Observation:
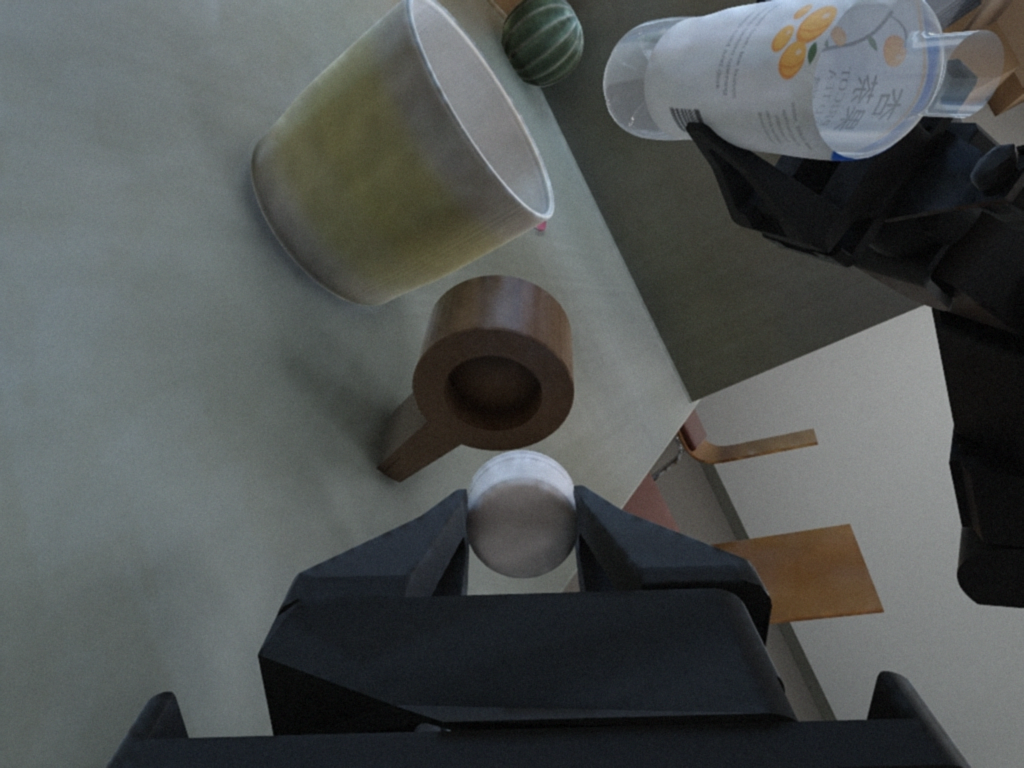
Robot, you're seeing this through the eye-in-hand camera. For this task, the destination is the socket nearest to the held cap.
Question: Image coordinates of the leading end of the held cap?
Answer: [521, 501]

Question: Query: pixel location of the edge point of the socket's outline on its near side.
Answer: [494, 355]

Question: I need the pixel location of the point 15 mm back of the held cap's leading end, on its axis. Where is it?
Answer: [522, 525]

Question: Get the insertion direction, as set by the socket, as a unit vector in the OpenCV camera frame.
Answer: [0.05, -0.64, 0.77]

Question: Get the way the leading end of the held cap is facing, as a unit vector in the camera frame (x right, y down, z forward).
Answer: [0.00, -0.24, 0.97]

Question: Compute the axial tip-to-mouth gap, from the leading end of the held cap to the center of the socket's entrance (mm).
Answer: 37.2 mm

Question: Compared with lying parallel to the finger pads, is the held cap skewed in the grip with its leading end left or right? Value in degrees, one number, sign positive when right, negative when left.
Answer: 0

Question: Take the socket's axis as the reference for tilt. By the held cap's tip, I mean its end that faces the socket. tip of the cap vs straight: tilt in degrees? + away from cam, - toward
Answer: +26°

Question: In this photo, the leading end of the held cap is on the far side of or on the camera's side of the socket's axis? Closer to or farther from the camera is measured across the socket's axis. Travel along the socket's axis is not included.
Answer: Far side

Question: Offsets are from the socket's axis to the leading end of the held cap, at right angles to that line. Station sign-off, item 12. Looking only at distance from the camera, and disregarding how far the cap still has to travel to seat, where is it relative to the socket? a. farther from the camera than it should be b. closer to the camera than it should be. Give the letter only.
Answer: a

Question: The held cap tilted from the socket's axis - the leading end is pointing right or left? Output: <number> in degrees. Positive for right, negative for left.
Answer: -1

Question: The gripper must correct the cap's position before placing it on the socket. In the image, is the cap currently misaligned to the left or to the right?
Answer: To the right

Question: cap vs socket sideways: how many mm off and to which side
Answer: 11.3 mm, right
